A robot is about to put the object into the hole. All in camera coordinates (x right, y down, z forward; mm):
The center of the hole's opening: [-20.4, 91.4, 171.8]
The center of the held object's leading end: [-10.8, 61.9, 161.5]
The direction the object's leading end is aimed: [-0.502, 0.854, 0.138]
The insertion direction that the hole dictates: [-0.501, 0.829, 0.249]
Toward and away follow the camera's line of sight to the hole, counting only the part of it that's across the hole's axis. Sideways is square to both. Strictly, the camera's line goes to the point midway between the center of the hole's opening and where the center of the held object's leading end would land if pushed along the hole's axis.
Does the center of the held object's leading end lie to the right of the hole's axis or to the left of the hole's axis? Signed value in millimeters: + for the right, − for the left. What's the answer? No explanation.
-6.5
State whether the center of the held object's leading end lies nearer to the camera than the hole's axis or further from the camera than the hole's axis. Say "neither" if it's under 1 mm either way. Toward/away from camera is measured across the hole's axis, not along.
Nearer
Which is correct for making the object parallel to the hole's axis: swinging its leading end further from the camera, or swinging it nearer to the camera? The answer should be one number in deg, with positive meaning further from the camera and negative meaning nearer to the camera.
6
